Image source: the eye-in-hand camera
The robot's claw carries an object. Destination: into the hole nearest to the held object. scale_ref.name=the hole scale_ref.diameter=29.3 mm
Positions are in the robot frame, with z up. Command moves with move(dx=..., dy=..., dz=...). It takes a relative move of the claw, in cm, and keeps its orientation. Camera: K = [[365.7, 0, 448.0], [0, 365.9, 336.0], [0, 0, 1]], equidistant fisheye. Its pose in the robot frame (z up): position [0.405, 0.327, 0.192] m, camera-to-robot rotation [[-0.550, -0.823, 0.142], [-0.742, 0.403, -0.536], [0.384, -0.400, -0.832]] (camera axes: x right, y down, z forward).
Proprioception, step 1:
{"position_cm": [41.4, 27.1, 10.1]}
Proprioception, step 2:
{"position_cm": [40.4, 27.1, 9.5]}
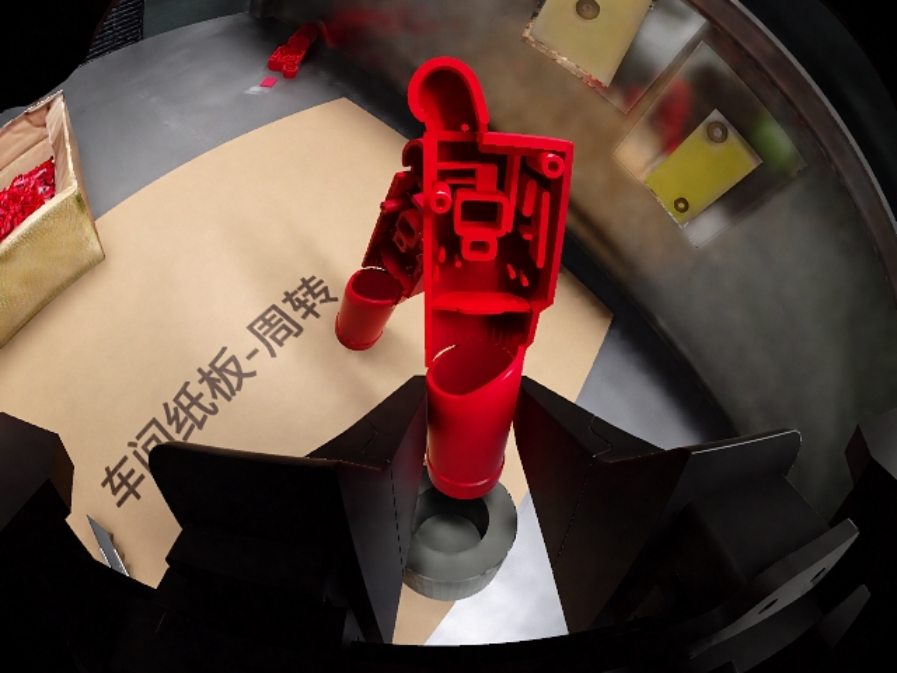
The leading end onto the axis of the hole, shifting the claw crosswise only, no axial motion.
move(dx=-0.5, dy=1.2, dz=0.3)
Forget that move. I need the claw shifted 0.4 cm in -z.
move(dx=0.0, dy=0.0, dz=-0.4)
